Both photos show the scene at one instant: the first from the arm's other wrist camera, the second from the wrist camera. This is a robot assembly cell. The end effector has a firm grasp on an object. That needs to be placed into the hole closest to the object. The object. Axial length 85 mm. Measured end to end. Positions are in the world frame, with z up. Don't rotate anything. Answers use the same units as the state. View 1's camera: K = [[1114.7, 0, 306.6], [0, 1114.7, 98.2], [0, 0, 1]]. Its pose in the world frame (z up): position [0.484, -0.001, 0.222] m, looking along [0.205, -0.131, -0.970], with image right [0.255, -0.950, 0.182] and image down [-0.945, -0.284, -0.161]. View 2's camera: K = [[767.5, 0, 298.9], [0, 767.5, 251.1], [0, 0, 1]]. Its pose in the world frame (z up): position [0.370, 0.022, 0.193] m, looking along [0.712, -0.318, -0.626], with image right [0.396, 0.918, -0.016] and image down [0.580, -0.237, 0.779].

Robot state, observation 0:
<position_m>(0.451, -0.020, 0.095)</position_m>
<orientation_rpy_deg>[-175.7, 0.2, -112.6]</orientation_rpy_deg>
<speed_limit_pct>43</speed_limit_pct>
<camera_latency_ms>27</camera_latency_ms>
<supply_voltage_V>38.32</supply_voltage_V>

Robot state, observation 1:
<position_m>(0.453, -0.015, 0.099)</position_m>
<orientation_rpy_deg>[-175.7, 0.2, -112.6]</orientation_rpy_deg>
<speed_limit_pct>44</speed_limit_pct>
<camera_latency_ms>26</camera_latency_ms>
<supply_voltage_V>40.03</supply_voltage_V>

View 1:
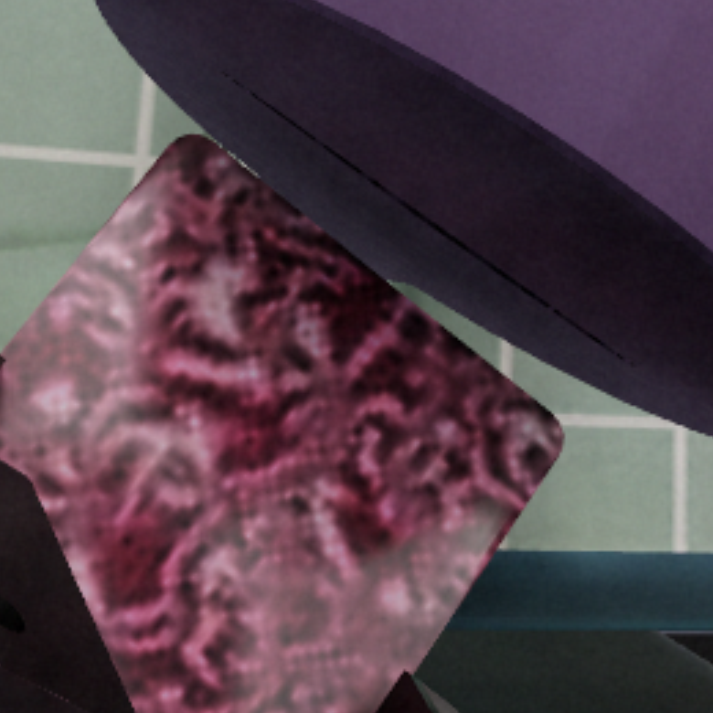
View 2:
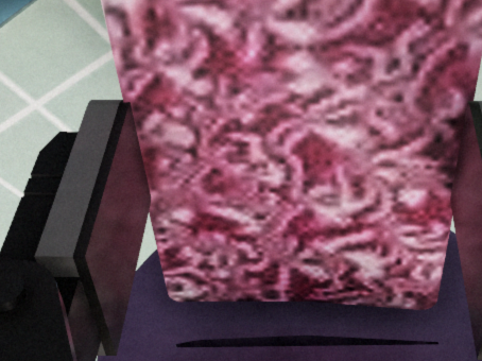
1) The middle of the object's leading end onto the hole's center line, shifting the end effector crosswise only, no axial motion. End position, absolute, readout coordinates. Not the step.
(0.453, -0.015, 0.104)

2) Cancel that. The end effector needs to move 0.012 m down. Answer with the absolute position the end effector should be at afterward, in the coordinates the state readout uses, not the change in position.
(0.453, -0.015, 0.087)
